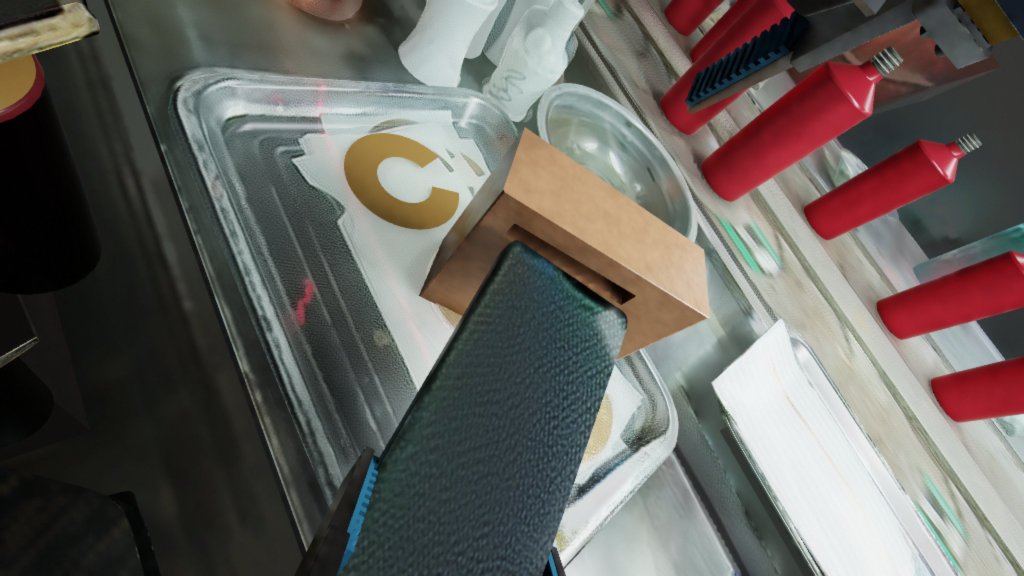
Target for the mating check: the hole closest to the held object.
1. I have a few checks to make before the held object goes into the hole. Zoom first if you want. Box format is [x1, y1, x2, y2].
[370, 96, 850, 576]
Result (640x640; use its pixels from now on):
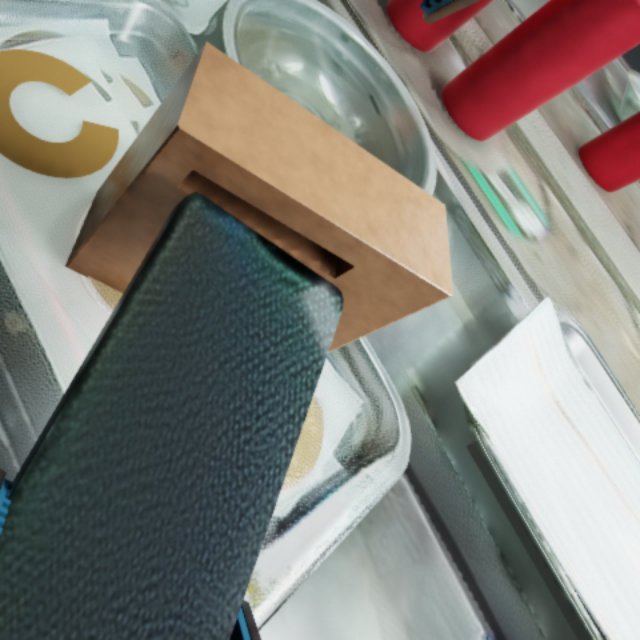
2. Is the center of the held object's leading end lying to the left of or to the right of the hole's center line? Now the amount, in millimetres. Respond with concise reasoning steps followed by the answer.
Leading end at [267, 244], hole at [269, 228]
Gap along the axis ≈ 8.9 mm
Pushed straight in, it lands at [270, 227]
Its miss has a component of 0.9 px to the right
Scale that way ≈ 2.54 px/mm
Offset = 0.9 / 2.54 = 0.4 mm
=> right, 0.4 mm
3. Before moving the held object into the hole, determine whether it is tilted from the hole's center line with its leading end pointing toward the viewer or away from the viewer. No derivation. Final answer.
toward
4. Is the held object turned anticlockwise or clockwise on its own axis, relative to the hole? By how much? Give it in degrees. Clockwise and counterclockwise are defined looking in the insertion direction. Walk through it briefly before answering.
Across its leading end, its midline runs from [192, 193] to [337, 293]
Matched to the hole, that would run from [194, 191] to [335, 294]
So it's rolled about 3° anticlockwise
=> anticlockwise, 3°
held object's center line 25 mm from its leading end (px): [242, 298]
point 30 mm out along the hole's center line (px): [259, 289]
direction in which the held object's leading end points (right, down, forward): [0.42, -0.79, 0.45]
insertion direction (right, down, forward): [0.21, -0.77, 0.60]
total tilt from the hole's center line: 15°
